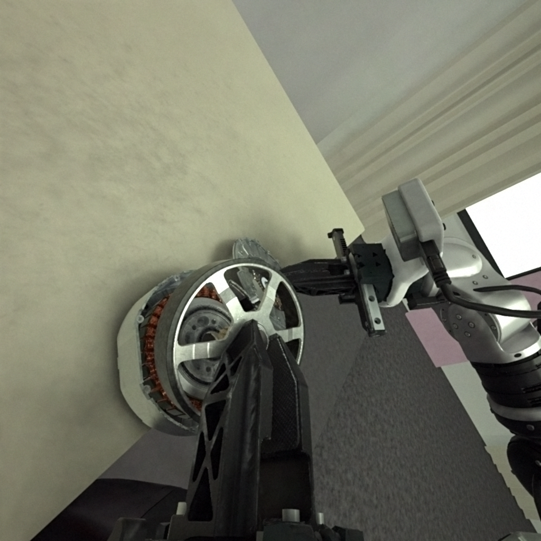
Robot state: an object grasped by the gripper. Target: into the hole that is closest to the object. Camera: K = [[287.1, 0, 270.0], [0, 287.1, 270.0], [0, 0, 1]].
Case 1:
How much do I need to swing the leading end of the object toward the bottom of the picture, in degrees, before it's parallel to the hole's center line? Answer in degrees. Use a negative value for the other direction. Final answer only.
19

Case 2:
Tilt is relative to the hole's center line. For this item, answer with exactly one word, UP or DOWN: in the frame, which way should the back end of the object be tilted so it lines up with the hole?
UP

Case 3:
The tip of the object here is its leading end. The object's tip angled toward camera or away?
away

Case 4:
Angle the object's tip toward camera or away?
toward
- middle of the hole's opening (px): [213, 343]
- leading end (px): [222, 334]
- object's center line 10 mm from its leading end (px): [232, 337]
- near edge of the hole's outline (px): [203, 348]
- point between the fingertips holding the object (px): [263, 329]
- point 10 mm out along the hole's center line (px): [223, 339]
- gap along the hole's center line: 11.0 mm
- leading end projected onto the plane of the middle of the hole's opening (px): [211, 339]
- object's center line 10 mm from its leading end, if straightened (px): [233, 330]
